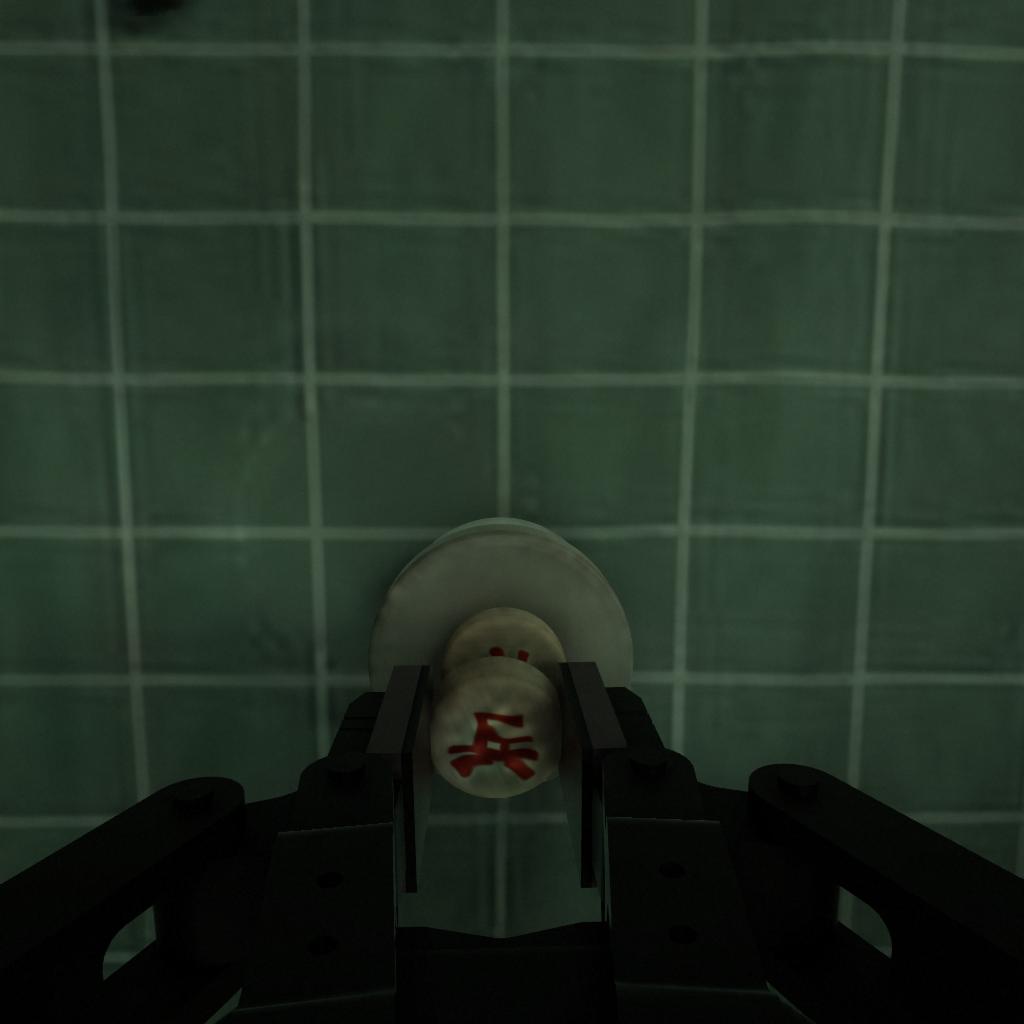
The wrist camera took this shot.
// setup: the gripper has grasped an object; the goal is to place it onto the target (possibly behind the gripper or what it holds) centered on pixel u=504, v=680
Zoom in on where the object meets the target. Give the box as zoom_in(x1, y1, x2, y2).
zoom_in(350, 530, 670, 850)
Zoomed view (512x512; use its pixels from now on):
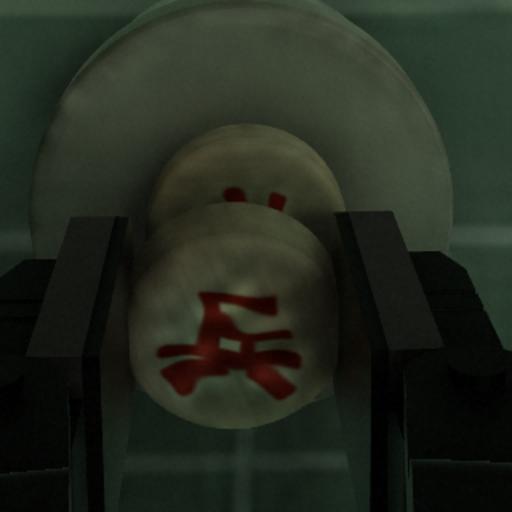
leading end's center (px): (232, 291)
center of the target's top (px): (247, 240)
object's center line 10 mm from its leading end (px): (233, 340)
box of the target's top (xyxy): [144, 141, 346, 337]
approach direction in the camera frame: [-0.02, -0.12, 0.99]
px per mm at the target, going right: 8.2
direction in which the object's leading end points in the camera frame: [-0.03, -0.31, 0.95]
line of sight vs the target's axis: 19°
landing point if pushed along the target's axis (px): (233, 276)

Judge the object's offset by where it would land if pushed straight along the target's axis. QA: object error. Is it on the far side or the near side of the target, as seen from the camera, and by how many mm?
Far side, 4.5 mm

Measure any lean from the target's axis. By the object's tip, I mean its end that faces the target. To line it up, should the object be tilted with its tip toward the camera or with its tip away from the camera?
Tilt it 11° with its tip away from the camera.

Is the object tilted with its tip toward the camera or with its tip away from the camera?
It's tilted 11° with its tip toward the camera.
